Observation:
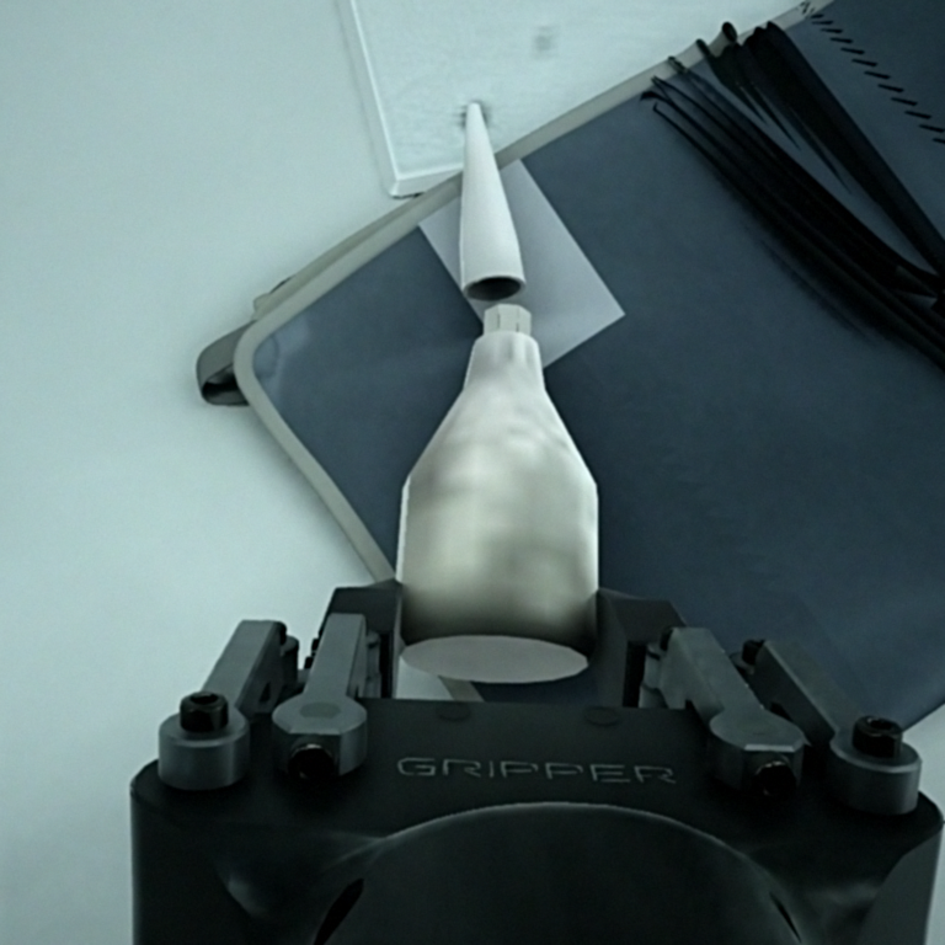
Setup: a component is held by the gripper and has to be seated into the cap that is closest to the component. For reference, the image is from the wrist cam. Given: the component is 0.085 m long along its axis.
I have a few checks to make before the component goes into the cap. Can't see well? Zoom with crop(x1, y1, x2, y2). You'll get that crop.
crop(360, 250, 610, 500)
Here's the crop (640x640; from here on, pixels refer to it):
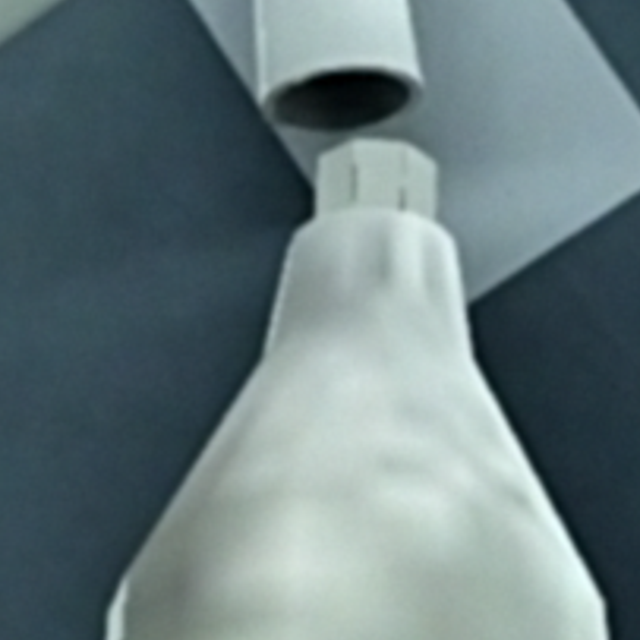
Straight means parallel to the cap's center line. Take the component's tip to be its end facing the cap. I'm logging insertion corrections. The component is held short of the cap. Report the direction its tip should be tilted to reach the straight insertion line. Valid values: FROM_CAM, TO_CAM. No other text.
TO_CAM
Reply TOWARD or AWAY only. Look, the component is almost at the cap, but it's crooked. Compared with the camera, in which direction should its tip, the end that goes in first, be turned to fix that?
TOWARD
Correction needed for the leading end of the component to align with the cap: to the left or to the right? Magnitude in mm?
left, 2.5 mm
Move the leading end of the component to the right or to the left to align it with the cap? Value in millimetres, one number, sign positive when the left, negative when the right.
+2.5
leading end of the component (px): (376, 172)
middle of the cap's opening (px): (341, 101)
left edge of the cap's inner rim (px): (271, 110)
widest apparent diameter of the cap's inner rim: 140 px
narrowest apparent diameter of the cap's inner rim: 58 px
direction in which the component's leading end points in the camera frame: [0.05, -0.91, 0.41]
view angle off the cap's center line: 65.9°
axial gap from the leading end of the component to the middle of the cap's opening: 7.4 mm
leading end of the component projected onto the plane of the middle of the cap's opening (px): (367, 101)
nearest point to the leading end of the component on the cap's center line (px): (349, 173)
